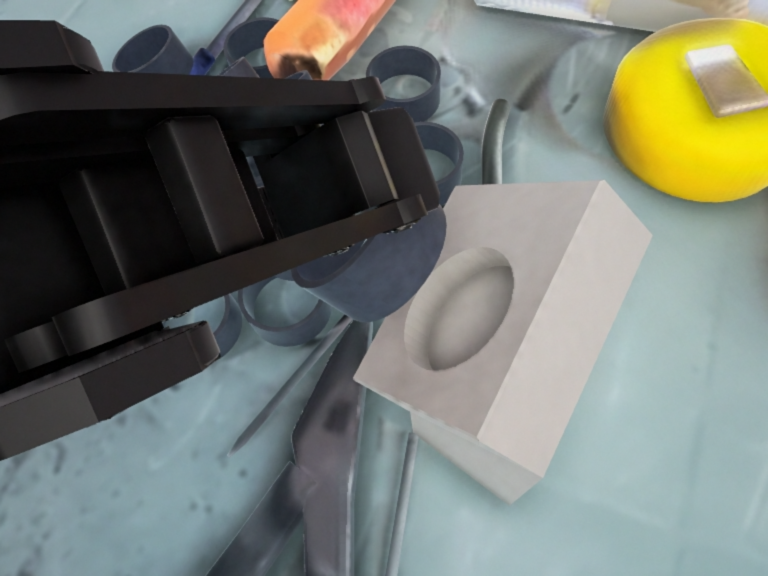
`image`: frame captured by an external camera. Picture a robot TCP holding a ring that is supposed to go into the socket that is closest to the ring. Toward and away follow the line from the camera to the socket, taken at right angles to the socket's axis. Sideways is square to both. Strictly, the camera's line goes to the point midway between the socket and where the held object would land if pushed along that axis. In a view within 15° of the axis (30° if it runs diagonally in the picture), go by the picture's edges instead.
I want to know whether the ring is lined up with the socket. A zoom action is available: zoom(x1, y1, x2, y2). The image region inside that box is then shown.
zoom(240, 120, 590, 470)
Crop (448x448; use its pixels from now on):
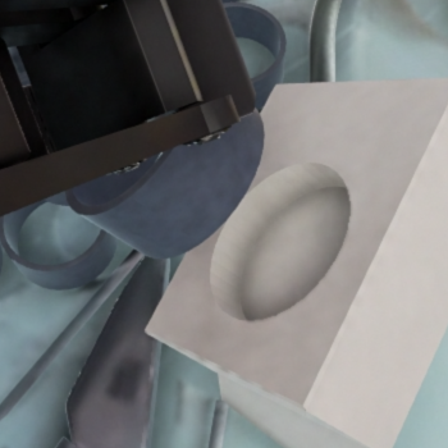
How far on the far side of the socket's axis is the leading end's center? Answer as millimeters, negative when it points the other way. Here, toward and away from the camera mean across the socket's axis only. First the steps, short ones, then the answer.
Leading end at (192, 176), socket at (275, 238)
Gap along the axis ≈ 23.5 mm
Pushed straight in, it lands at (284, 244)
Its miss has a component of 11.1 px nearer to the camera
Scale that way ≈ 3.51 px/mm
Offset = 11.1 / 3.51 = 3.2 mm
Answer: -3.2
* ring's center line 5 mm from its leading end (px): (171, 160)
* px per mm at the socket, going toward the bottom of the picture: 5.6
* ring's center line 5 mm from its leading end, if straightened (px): (170, 160)
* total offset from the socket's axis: 3.2 mm
